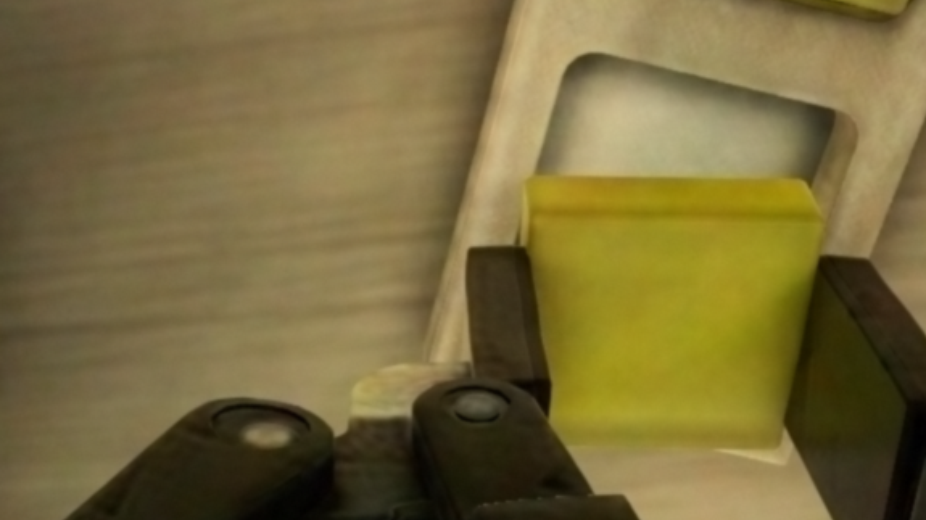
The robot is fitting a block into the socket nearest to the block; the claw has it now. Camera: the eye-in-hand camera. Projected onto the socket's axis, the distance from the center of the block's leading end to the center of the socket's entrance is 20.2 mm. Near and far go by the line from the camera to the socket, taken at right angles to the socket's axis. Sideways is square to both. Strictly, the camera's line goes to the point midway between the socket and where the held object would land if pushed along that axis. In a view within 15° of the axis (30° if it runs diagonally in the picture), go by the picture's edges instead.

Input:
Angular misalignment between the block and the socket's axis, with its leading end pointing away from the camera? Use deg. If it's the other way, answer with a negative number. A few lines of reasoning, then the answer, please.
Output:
Leading end at (649, 292)
10 mm back along its center line: (661, 337)
If it were straight, that would be at (660, 323)
The difference has a component of 14.0 px away from the camera
At about 7.95 px/mm, that's 14.0 / 7.95 = 1.8 mm
Its tail end leans asin(1.8 / 10) = 10° that way, so its leading end points toward the camera
Answer: -10

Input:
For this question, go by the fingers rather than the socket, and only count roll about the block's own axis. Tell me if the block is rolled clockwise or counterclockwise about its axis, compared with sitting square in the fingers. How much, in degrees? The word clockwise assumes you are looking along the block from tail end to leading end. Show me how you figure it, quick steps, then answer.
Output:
Across its leading end, its midline runs from (515, 290) to (784, 294)
Square in the fingers, that would run from (515, 289) to (784, 295)
So it's rolled about 1° counterclockwise
Answer: counterclockwise, 1°

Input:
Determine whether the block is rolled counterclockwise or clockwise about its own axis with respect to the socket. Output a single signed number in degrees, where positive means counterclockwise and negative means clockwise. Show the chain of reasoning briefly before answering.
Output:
Across its leading end, its midline runs from (515, 290) to (784, 294)
Matched to the socket, that would run from (520, 266) to (776, 318)
So it's rolled about 12° counterclockwise
Answer: +12

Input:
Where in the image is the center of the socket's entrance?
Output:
(672, 223)

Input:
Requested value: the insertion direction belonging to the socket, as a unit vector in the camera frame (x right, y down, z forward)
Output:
[0.05, -0.40, 0.91]

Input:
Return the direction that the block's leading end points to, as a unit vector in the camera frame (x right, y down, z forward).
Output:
[0.02, -0.56, 0.83]

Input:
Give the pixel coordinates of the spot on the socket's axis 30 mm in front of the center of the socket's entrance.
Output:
(708, 303)

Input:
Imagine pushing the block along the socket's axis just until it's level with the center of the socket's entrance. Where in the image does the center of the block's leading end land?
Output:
(631, 240)

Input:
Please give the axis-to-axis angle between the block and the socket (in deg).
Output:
11°
